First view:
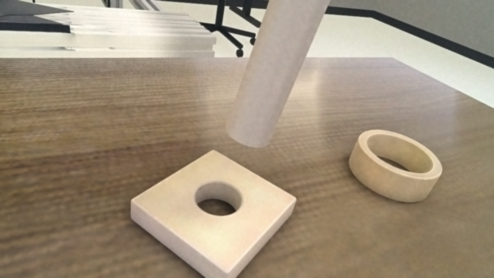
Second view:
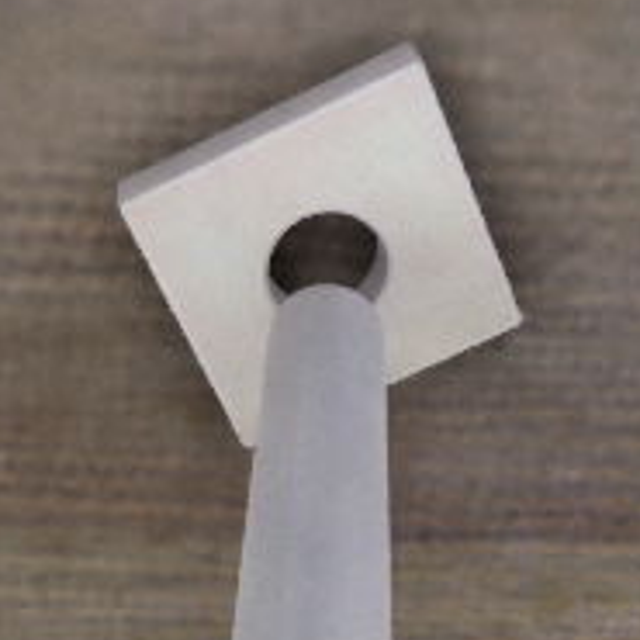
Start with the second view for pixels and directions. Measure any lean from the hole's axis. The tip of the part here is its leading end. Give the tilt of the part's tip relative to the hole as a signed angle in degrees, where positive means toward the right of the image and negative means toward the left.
+9°
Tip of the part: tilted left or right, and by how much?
Right by 9°
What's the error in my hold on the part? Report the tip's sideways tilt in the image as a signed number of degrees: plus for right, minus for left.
9°
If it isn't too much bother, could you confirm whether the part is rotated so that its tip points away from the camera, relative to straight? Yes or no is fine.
Yes
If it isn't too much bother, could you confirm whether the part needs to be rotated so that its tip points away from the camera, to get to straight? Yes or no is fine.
No
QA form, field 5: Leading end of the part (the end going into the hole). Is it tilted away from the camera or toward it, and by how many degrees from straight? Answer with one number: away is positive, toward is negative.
4°
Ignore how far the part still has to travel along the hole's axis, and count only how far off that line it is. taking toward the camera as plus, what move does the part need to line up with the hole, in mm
-4.4 mm
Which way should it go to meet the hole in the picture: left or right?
Right
